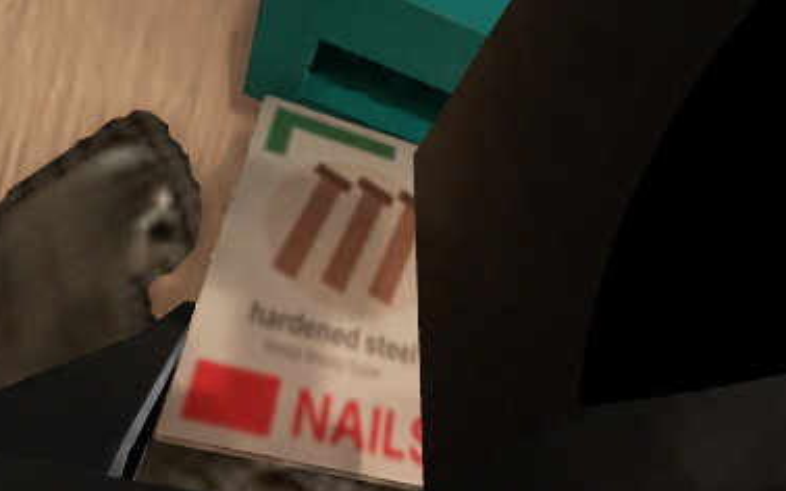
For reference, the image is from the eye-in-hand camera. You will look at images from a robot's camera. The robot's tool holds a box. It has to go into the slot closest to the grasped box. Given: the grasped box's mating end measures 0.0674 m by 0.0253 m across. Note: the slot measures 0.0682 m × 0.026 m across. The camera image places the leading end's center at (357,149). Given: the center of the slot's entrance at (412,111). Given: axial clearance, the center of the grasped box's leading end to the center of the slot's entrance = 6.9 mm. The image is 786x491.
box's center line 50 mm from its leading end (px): (331,296)
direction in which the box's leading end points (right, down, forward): [0.15, -0.84, 0.52]
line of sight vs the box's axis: 55°
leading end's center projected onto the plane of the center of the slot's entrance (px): (362,132)
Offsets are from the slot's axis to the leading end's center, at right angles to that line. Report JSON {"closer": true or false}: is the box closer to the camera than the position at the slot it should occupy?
{"closer": false}
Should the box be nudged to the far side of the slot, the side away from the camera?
No
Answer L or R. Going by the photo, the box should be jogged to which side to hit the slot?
R
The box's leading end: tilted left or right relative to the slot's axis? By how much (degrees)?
left, 5°
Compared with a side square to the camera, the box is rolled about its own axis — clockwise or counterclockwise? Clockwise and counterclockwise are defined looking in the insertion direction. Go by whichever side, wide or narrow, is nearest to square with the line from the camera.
clockwise
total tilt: 5°
